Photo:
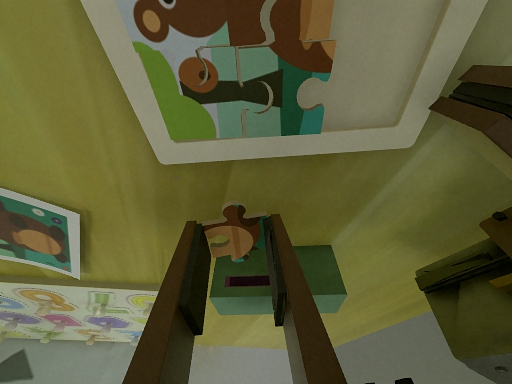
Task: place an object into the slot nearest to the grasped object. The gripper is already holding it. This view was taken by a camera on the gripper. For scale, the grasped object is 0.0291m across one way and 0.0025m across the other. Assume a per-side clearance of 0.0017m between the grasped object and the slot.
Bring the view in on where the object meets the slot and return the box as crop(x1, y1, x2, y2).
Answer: crop(180, 170, 310, 300)
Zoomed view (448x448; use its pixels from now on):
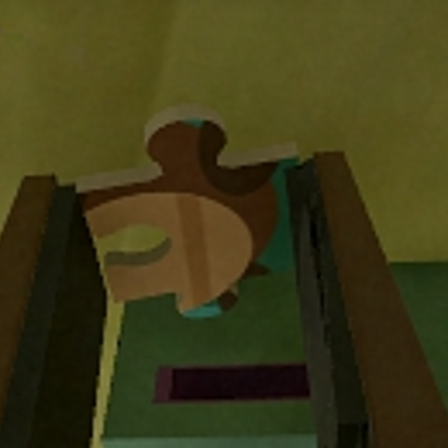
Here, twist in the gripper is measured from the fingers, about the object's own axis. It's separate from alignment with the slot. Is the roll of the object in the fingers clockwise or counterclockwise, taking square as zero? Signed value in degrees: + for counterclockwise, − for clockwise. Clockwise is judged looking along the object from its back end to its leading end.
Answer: +6
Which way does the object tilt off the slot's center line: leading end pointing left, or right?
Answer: Left
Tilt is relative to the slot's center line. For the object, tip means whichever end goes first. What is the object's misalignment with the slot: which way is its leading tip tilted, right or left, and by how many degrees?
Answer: Left, 3 degrees
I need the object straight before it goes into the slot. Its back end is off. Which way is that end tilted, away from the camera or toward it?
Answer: Toward the camera.
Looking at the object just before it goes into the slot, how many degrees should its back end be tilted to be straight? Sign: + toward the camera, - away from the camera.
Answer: -3°
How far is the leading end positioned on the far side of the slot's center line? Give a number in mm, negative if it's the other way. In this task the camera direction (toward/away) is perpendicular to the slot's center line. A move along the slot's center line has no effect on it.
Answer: +7
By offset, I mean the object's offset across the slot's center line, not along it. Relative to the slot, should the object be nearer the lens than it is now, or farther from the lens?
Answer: Nearer
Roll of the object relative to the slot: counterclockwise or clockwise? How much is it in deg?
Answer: 12 degrees counterclockwise
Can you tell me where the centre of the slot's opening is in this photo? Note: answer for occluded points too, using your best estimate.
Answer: (258, 382)
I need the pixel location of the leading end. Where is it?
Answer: (208, 310)
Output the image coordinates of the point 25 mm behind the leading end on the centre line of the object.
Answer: (197, 228)
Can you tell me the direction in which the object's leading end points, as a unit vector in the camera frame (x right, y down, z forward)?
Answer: [0.01, 0.72, 0.69]
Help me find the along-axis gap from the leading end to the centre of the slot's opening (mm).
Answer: 17
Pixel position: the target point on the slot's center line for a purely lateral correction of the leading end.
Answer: (250, 337)
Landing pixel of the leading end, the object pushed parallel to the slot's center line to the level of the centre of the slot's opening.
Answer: (220, 355)
